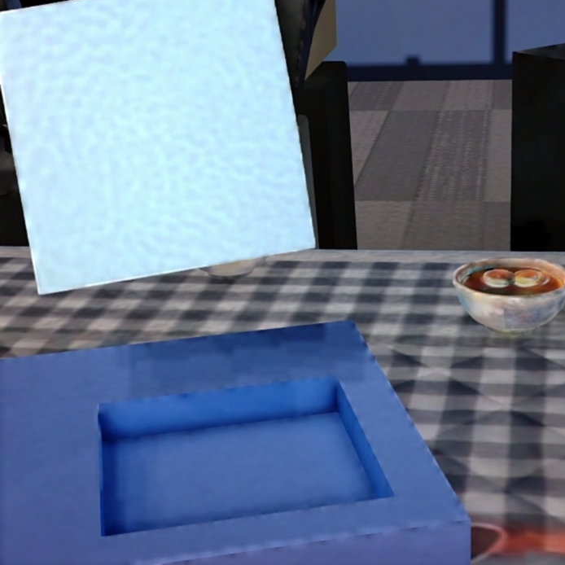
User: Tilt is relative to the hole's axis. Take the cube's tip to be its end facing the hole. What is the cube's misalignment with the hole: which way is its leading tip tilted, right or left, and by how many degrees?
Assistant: Right, 5 degrees

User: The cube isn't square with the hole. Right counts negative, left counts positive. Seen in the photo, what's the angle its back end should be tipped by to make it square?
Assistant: -5°

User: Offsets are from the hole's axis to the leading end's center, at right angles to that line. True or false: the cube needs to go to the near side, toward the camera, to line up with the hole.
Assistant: True

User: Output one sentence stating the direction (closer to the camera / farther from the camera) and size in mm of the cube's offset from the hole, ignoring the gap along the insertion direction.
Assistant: The cube is 13.3 mm farther from the camera.

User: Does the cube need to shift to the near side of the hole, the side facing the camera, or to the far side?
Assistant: near

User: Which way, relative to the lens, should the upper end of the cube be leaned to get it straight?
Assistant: Toward the lens

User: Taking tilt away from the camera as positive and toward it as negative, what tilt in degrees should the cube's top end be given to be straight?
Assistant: -15°

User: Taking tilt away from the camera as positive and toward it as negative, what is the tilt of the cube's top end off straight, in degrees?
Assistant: +15°

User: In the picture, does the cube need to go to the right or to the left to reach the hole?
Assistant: It needs to go to the right.
